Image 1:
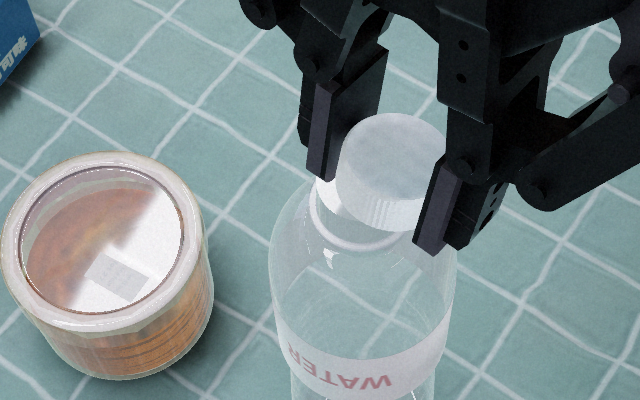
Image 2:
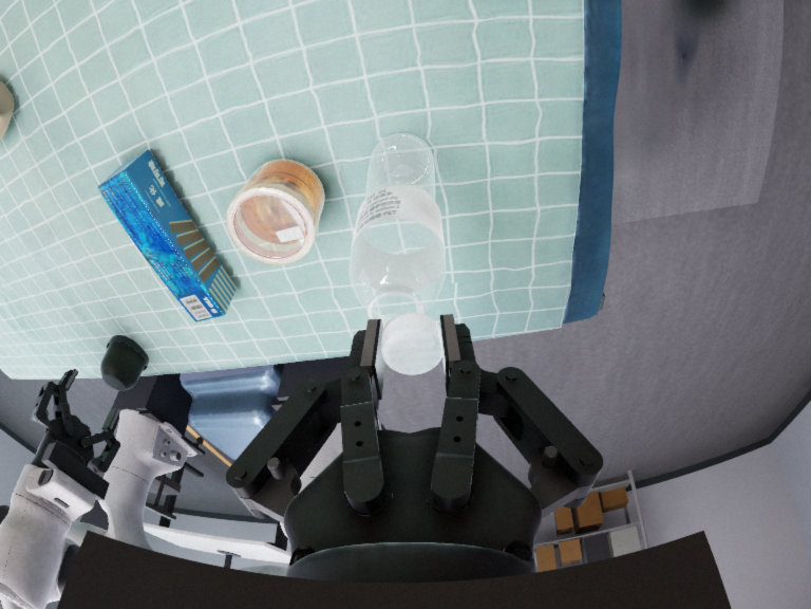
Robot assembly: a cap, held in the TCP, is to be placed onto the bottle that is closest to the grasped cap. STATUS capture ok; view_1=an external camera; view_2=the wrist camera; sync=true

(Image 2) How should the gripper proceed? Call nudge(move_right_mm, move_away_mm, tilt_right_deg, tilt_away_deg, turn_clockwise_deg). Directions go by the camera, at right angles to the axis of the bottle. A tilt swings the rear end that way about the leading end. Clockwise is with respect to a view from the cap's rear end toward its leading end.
nudge(-8.8, 2.0, 0, 11, 0)
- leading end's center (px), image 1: (390, 185)
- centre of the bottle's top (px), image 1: (362, 179)
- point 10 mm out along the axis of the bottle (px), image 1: (362, 161)
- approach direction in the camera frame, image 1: [0.03, 0.48, 0.88]
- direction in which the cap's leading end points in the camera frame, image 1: [-0.10, 0.58, 0.81]
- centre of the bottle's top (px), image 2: (394, 331)
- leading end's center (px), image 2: (412, 336)
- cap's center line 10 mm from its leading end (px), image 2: (412, 348)
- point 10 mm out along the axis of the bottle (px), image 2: (394, 346)
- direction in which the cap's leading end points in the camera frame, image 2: [0.00, -0.56, 0.83]
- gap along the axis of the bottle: 5 mm
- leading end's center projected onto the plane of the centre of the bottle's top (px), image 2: (412, 329)
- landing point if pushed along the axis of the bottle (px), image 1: (390, 194)
